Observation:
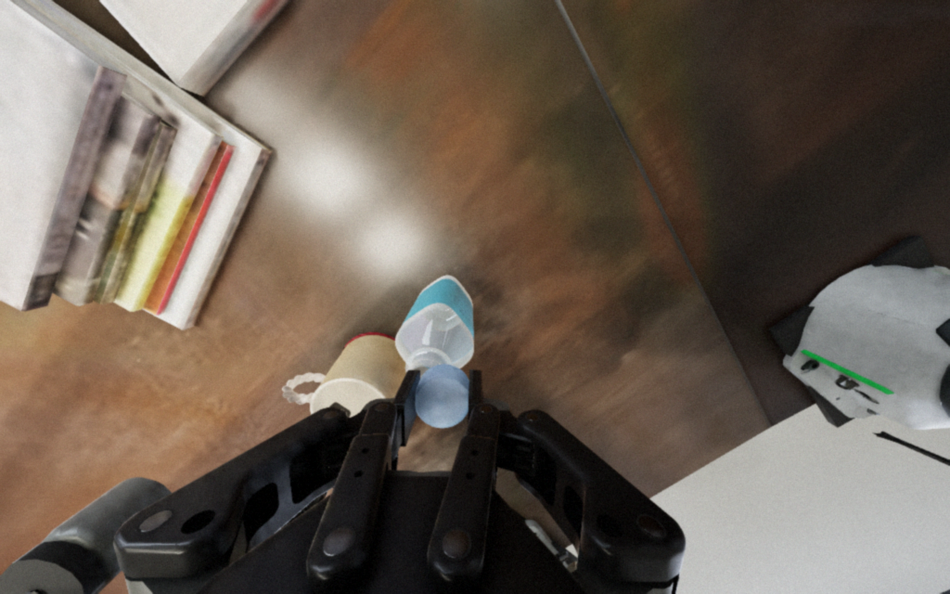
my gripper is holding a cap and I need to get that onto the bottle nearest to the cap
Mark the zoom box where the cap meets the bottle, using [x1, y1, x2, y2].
[380, 340, 520, 480]
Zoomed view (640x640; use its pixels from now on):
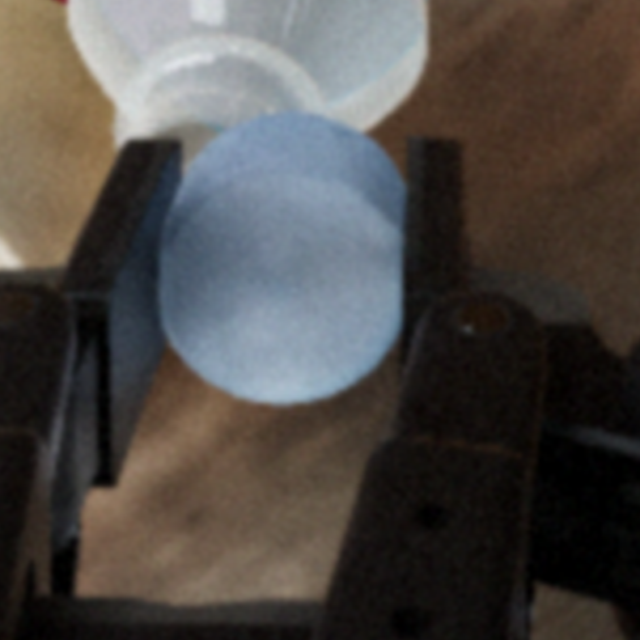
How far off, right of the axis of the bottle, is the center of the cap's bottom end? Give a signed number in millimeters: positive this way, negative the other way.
+12.0
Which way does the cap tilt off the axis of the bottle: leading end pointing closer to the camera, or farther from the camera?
farther
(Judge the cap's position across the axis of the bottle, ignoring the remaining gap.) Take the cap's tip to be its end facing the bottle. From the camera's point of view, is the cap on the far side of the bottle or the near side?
The near side
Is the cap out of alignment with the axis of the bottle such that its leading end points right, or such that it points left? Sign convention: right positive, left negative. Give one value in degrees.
+2
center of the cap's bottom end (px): [293, 226]
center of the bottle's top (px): [205, 199]
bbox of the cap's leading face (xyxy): [173, 110, 414, 341]
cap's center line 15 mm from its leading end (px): [282, 282]
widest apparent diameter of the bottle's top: 195 px
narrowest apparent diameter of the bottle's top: 163 px
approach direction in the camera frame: [-0.01, -0.32, 0.95]
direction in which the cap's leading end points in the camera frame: [-0.02, -0.11, 0.99]
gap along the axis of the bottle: 11.3 mm
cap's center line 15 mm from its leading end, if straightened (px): [282, 307]
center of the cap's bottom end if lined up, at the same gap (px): [192, 253]
